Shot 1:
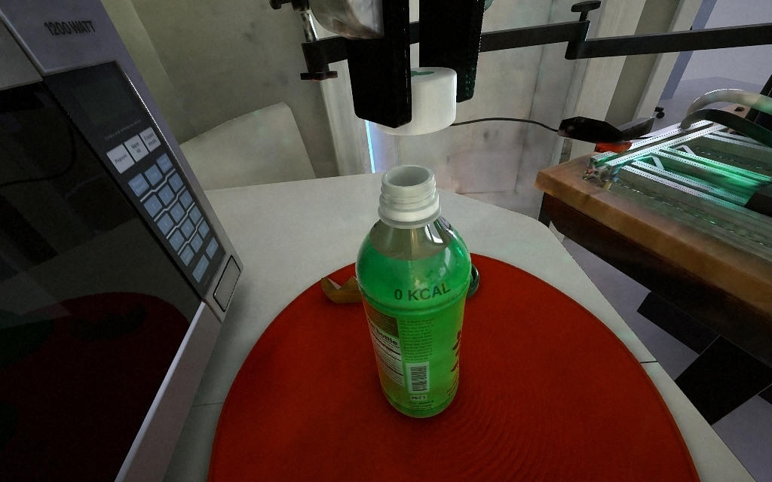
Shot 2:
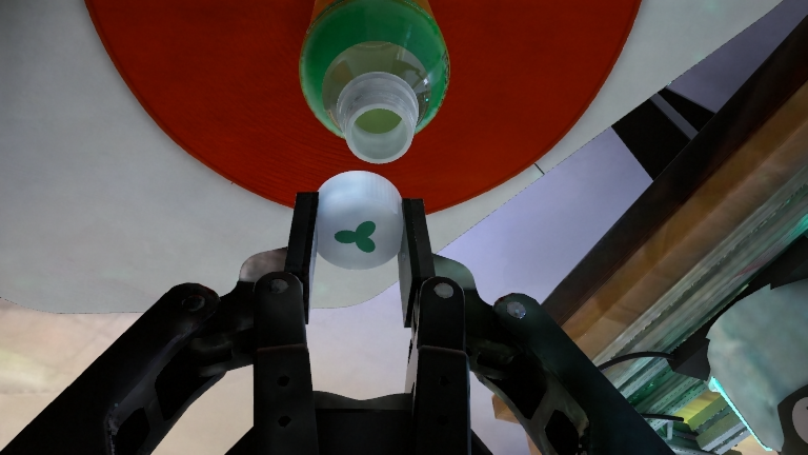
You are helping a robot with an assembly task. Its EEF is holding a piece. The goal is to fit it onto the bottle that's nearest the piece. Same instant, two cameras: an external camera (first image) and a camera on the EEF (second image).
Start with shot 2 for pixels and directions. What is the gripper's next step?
Move the piece 8.4 mm right and 12.0 mm to the near side. Then push it straight on.
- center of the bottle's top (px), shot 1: (407, 175)
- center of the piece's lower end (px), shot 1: (414, 122)
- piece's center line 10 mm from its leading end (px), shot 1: (413, 93)
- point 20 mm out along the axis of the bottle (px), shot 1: (404, 133)
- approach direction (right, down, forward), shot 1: [0.10, 0.78, 0.62]
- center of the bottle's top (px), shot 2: (379, 134)
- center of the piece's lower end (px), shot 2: (358, 207)
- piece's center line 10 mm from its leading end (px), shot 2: (358, 225)
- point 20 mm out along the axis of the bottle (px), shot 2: (381, 163)
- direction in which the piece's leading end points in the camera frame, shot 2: [-0.07, -0.61, 0.79]
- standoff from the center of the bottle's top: 28.7 mm
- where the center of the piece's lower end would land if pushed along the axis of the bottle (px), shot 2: (358, 163)
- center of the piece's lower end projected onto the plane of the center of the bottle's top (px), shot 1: (417, 189)
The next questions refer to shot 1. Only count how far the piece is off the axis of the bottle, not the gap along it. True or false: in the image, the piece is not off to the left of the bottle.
True
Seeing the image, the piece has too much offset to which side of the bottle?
The right
